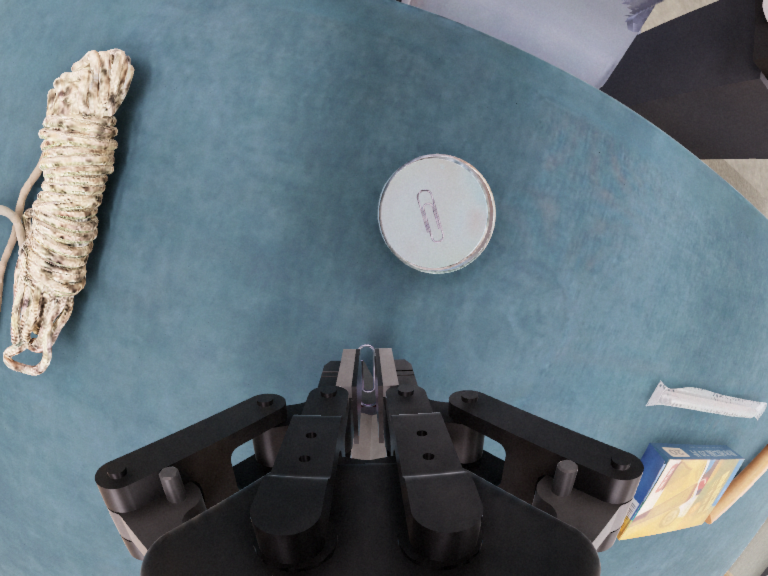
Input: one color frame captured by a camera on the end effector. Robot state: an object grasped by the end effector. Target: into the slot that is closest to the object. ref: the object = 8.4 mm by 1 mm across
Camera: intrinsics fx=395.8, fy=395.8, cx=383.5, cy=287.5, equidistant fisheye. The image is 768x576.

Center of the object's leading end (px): [369, 407]
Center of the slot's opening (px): [370, 405]
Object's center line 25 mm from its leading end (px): [367, 352]
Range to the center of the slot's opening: 17.3 cm
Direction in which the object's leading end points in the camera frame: [0.02, 0.98, 0.20]
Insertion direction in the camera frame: [-0.06, 0.97, 0.22]

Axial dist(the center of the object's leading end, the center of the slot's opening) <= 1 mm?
Yes
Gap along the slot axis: 0.1 mm
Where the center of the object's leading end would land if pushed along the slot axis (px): [369, 407]

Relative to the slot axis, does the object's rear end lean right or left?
Left

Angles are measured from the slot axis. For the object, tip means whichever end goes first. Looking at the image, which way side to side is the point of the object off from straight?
Right

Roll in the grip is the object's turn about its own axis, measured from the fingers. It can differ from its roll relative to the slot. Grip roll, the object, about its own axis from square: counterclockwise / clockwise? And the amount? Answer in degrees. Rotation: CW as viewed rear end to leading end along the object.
Counterclockwise, 3.3 degrees

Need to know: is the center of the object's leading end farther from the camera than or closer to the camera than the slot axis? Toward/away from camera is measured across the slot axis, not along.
Closer

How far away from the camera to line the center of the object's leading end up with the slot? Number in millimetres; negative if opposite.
+1.5
